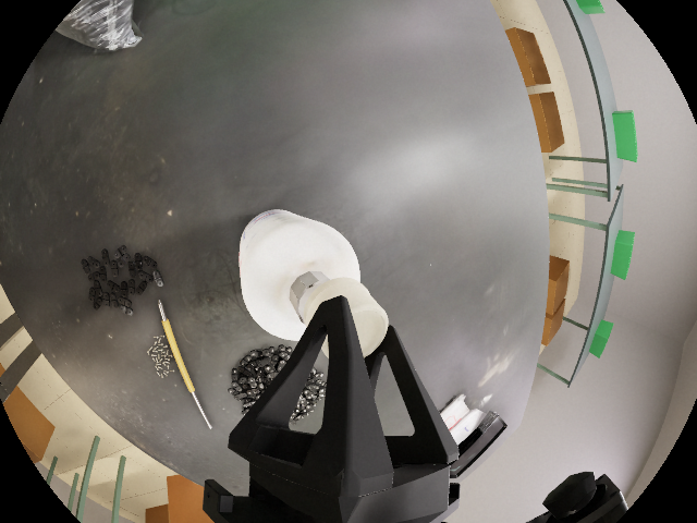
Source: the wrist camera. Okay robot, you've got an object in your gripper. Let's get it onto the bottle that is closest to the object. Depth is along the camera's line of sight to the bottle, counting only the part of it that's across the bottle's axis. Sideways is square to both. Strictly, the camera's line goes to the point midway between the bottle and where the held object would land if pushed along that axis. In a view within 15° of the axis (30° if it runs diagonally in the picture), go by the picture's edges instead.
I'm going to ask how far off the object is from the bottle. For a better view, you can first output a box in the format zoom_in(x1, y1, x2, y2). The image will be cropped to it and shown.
zoom_in(260, 240, 380, 360)
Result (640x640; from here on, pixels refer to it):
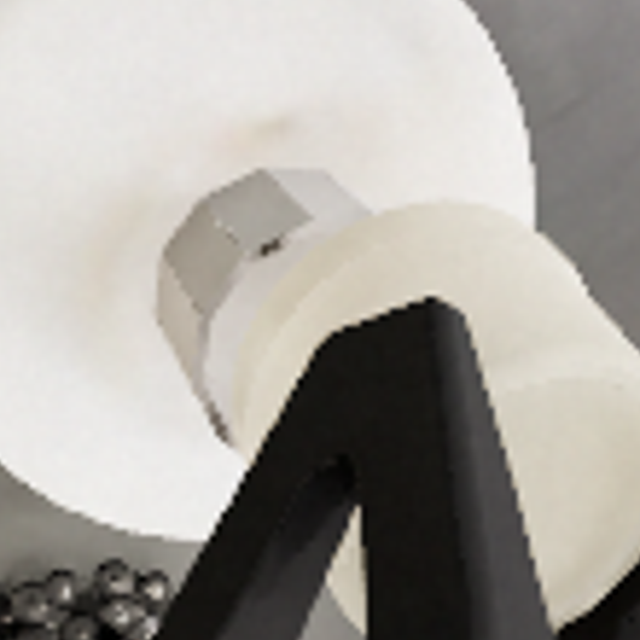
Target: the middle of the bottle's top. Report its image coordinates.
(328,352)
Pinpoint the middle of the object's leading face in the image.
(408,370)
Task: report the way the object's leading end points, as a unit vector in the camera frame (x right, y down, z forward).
[-0.43, -0.40, 0.81]
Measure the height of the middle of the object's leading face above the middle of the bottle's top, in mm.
16.6
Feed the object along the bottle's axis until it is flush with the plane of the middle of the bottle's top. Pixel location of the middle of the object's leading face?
(354,310)
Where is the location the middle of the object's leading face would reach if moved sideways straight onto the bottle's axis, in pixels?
(379,415)
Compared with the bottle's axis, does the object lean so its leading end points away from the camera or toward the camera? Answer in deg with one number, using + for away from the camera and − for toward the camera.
-8
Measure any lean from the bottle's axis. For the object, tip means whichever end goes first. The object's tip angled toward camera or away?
toward
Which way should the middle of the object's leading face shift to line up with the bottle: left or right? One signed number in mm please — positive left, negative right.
5.4
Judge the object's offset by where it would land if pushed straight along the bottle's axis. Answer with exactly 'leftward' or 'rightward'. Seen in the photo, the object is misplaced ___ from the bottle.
rightward
